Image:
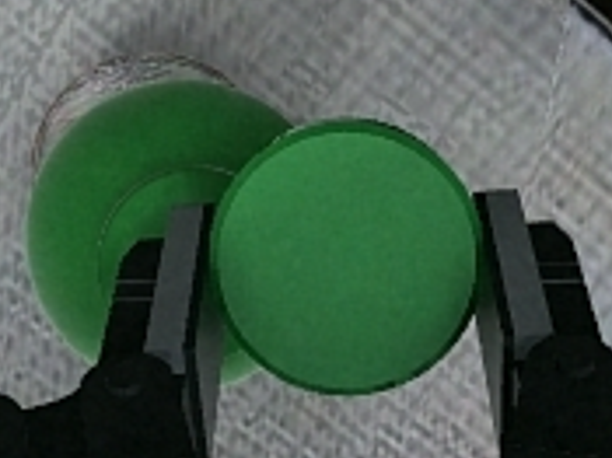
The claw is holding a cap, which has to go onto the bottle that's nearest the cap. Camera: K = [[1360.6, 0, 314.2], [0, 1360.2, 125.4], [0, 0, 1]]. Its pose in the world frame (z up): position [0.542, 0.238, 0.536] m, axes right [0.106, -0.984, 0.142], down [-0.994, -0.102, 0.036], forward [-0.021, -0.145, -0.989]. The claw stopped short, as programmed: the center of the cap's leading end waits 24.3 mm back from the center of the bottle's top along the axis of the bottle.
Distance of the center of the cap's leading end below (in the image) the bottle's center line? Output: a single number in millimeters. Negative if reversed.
-6.6

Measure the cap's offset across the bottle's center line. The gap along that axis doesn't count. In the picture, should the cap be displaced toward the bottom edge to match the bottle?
Yes

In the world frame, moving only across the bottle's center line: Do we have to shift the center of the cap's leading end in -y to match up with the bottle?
no

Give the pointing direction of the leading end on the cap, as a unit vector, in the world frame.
[0.03, -0.16, -0.99]

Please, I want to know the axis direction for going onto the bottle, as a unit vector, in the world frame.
[0.00, 0.00, -1.00]

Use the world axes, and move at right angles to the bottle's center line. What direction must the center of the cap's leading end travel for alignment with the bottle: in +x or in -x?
-x

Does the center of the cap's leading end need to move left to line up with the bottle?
yes

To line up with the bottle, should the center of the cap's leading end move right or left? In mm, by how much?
left, 22.0 mm

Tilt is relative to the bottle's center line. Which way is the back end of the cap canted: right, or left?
It's canted left.

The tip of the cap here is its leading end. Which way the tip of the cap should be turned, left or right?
It should be turned to the left.

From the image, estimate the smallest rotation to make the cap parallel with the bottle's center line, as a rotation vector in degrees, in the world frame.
[9, 2, 0]

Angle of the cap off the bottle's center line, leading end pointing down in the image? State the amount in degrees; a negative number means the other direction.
-1
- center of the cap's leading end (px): (346, 244)
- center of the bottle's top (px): (196, 267)
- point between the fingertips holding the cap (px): (346, 266)
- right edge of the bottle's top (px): (293, 265)
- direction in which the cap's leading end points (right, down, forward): [0.02, -0.05, 1.00]
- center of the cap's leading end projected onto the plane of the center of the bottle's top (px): (323, 227)
